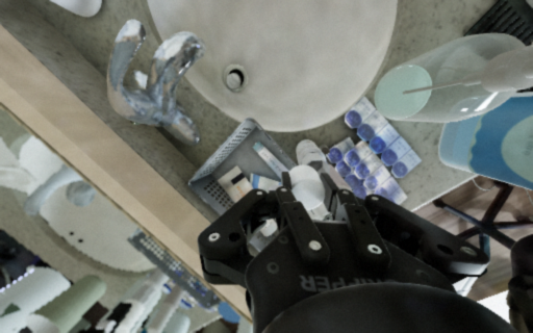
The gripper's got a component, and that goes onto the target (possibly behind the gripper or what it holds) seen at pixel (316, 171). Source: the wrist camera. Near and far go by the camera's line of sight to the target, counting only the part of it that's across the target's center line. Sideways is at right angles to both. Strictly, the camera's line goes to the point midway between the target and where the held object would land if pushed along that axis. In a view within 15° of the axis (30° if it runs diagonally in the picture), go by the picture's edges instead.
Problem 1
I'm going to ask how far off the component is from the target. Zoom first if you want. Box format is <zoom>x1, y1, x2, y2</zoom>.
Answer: <zoom>240, 130, 350, 240</zoom>
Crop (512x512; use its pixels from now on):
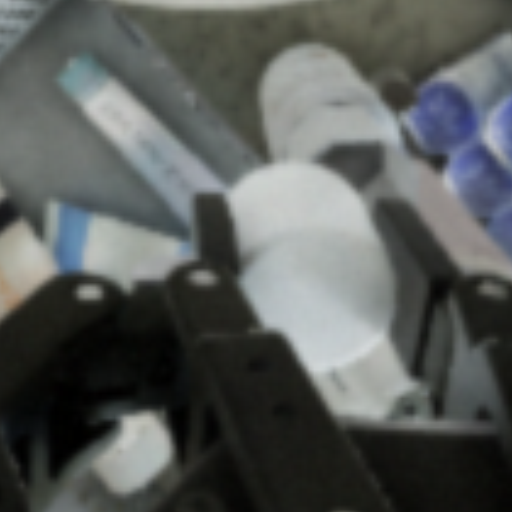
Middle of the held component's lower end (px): [289, 227]
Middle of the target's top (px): [357, 191]
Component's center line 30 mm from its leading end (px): [309, 292]
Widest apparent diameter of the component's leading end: 149 px
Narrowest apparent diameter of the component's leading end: 130 px
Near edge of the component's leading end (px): [265, 164]
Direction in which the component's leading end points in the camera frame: [0.07, -0.36, 0.93]
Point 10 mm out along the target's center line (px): [364, 205]
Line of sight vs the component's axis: 26°
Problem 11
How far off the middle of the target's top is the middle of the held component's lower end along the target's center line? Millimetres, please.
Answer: Unclear from this far: probably 0 to 15 mm. A closer look would help.
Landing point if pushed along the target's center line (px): [287, 221]
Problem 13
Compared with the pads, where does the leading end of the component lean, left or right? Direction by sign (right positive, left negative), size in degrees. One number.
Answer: 1
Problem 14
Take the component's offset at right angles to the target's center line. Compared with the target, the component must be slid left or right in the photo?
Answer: Right
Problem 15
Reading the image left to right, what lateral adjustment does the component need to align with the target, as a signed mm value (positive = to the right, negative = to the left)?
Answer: +17.3 mm
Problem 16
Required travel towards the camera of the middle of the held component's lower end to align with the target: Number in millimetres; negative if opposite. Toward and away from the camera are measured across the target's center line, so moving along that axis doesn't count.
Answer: 1.8
